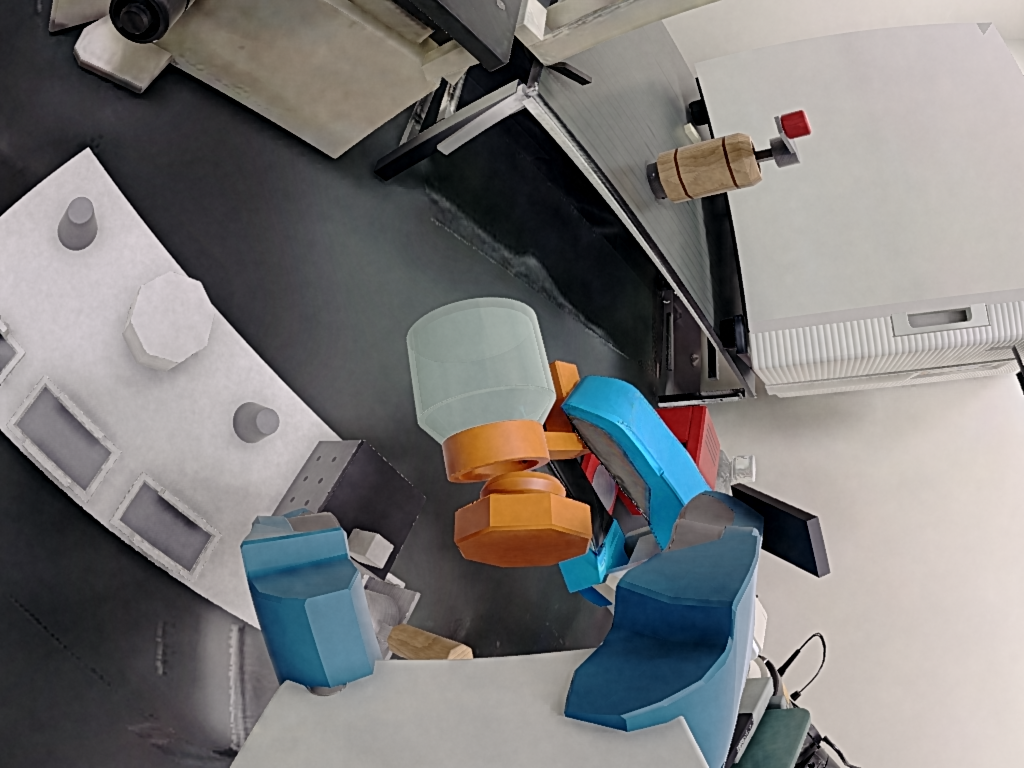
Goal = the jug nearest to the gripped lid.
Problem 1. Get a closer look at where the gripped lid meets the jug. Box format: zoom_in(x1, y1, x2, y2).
zoom_in(420, 380, 650, 610)
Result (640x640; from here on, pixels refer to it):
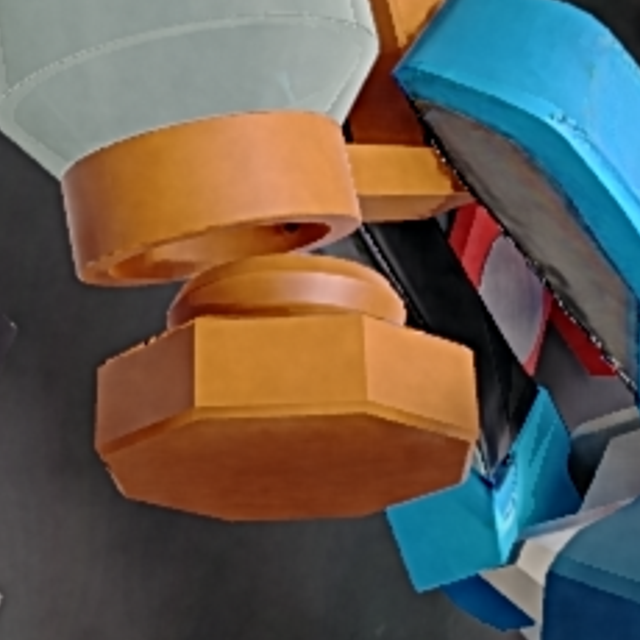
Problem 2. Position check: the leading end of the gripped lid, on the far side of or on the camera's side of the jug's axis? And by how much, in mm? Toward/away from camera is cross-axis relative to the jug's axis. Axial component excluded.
Unclear from this view: somewhere between 15.0 mm to the camera's side and 4.0 mm to the camera's side. A closer look or another angle would help.
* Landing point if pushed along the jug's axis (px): [269, 226]
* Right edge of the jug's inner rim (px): [332, 229]
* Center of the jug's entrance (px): [220, 252]
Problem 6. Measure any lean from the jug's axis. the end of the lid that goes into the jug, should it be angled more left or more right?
left
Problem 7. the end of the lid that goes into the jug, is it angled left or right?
right
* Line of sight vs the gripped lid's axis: 65 degrees
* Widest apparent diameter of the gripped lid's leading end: 226 px
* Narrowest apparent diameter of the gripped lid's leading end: 94 px
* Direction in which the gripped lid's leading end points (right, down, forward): [-0.01, -0.80, 0.60]
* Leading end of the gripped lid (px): [285, 301]
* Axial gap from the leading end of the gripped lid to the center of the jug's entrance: 10.1 mm
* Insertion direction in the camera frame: [-0.20, -0.92, 0.33]
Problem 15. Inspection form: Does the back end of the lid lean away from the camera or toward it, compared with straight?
The back end leans 18° toward the camera.
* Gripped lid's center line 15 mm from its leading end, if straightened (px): [309, 416]
